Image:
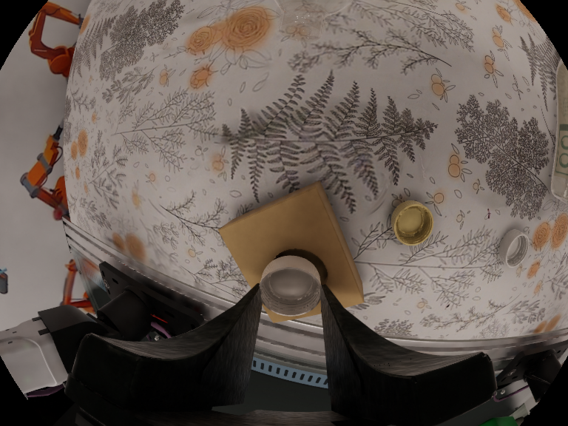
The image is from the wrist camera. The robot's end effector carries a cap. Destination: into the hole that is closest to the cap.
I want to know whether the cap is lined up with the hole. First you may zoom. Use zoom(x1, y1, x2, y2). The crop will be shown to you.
zoom(240, 210, 360, 330)
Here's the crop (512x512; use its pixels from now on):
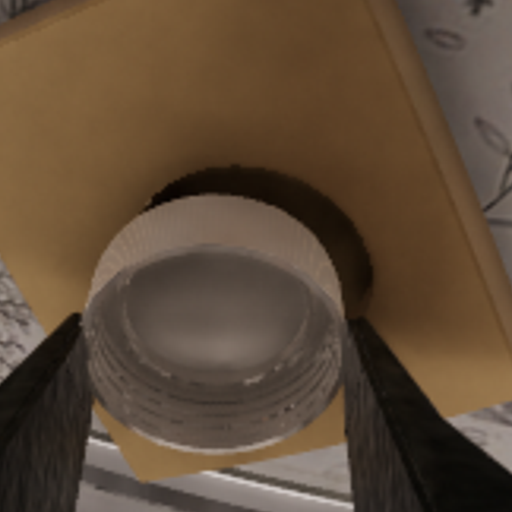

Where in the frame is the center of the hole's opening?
(247, 277)

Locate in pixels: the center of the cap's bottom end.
(216, 296)

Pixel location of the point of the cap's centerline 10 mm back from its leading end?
(214, 332)

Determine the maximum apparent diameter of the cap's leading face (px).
241

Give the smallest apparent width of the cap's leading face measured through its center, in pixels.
195

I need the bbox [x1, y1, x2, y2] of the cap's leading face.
[96, 190, 337, 387]

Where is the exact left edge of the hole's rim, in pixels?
(131, 233)

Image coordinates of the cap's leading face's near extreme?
(252, 195)

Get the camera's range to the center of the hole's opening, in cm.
15.6 cm

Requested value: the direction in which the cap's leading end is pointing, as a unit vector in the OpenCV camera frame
[0.06, -0.30, 0.95]

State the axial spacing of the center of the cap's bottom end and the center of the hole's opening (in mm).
4.4

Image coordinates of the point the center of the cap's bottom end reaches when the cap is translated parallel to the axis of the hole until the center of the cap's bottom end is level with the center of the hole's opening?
(222, 281)

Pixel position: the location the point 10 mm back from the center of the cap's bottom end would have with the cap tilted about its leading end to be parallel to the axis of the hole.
(201, 331)

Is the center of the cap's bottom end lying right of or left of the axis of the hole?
left

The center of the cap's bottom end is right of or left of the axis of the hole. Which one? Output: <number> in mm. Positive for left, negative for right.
3.7

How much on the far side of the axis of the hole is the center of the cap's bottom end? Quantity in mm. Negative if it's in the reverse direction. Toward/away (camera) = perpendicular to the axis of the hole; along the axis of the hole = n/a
2.7

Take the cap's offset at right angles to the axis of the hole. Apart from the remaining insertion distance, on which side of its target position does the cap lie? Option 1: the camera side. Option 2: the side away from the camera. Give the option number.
2

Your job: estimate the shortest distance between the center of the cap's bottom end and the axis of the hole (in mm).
4.5
